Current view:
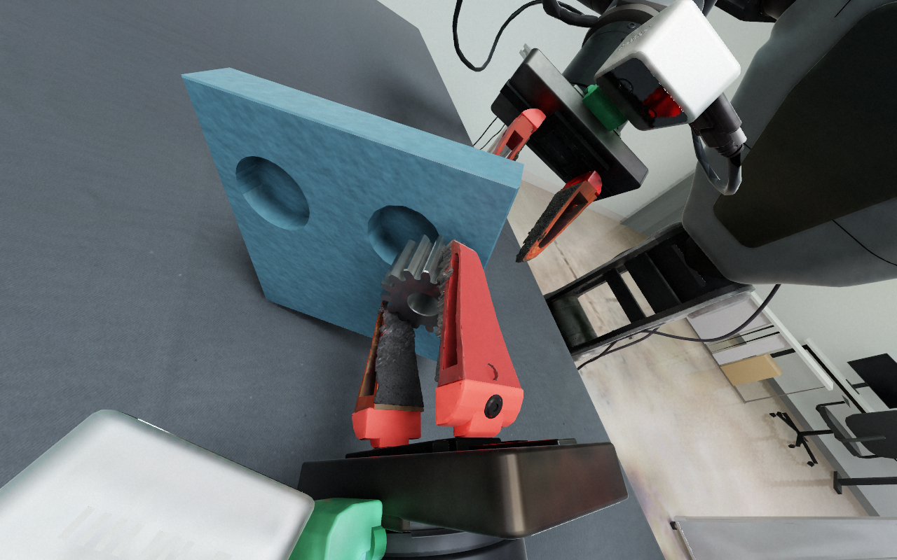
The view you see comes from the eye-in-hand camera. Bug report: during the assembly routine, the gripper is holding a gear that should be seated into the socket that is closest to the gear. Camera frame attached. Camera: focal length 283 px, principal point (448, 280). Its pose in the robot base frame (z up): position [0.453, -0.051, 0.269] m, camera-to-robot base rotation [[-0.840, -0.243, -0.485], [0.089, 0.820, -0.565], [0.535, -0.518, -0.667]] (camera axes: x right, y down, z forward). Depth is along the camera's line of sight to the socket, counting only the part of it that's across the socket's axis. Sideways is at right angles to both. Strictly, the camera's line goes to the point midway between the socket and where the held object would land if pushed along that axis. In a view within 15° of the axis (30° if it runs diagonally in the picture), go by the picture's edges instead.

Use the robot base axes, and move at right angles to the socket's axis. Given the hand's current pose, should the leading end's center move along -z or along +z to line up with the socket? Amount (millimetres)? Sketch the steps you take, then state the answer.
Move right ≈ -22.1 mm, along [-0.91, 0.40, 0.13]
Move to the far side ≈ 4.7 mm, along [-0.12, 0.05, -0.99]
z: -22.1 × 0.13 + 4.7 × -0.99 = -7.5 mm
Answer: -z, 7.5 mm

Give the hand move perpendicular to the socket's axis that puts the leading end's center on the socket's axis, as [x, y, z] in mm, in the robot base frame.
[19.5, -8.7, -7.4]

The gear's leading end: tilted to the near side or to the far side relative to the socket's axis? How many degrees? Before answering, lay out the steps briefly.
Leading end at (437, 268)
20 mm back along its center line: (427, 296)
If it were straight, that would be at (425, 295)
The difference has a component of 0.4 px to the far side
At about 1.42 px/mm, that's 0.4 / 1.42 = 0.3 mm
Its tail end leans asin(0.3 / 20) = 1° that way, so its leading end points to the near side
Answer: near side, 1°

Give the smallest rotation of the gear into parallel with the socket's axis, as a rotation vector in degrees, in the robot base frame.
[0, 0, -3]

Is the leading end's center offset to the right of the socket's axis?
yes

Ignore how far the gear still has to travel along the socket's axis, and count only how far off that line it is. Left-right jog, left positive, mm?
22.1 mm

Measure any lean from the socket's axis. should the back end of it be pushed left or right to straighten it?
left

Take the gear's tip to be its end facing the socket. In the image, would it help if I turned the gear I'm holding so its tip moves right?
Yes

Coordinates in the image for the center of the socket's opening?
(404, 241)

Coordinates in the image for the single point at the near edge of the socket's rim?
(418, 212)

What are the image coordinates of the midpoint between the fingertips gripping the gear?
(430, 268)

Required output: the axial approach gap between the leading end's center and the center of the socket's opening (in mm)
10.3 mm
